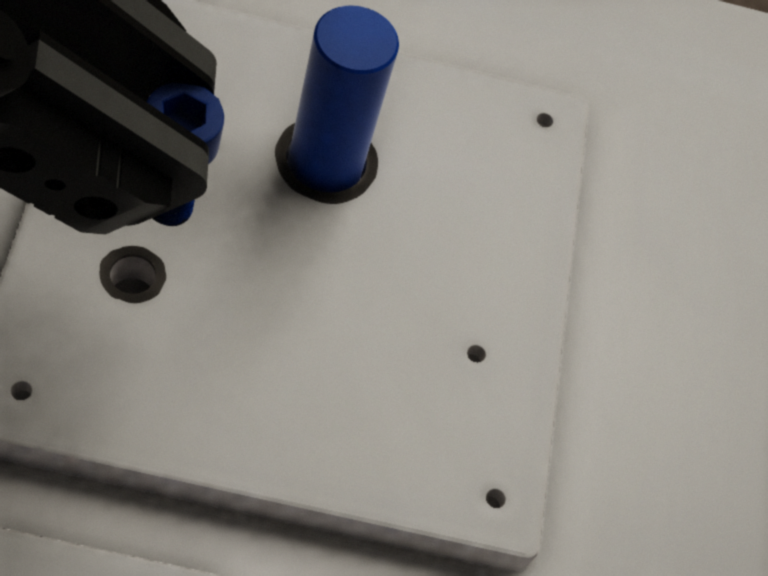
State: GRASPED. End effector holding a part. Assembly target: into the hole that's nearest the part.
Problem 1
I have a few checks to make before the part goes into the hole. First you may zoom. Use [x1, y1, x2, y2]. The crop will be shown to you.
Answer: [10, 90, 320, 400]
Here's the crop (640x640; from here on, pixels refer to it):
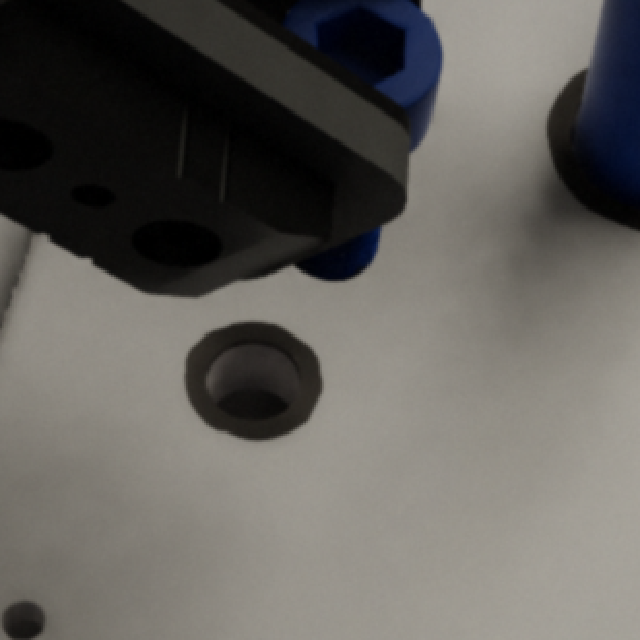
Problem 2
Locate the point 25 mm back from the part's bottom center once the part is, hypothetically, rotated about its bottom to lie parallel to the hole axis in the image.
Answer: (341, 75)
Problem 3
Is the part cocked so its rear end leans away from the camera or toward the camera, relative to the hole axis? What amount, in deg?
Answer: away, 1°
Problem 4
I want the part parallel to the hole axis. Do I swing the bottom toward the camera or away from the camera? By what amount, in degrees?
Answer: away, 1°
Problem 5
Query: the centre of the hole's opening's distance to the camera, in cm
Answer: 26.7 cm
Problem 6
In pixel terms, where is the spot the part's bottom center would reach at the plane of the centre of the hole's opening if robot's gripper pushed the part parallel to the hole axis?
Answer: (317, 407)
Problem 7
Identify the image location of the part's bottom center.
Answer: (329, 244)
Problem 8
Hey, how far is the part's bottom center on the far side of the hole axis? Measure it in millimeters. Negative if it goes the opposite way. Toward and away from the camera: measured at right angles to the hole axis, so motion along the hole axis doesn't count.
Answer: -2.7
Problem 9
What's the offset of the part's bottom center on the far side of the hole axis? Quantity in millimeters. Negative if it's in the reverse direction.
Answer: -2.7
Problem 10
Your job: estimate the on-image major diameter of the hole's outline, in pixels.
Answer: 95 px
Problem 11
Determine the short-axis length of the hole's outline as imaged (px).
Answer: 81 px
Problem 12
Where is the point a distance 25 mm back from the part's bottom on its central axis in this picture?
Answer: (356, 72)
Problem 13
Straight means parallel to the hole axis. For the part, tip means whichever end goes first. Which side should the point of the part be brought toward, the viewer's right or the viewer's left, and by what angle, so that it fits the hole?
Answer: The viewer's right, 3°
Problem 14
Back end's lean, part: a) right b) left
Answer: a
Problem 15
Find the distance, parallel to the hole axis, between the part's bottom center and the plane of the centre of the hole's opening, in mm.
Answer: 29.5 mm
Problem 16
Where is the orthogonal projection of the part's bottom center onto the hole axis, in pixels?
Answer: (258, 213)
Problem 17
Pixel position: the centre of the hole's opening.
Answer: (253, 379)
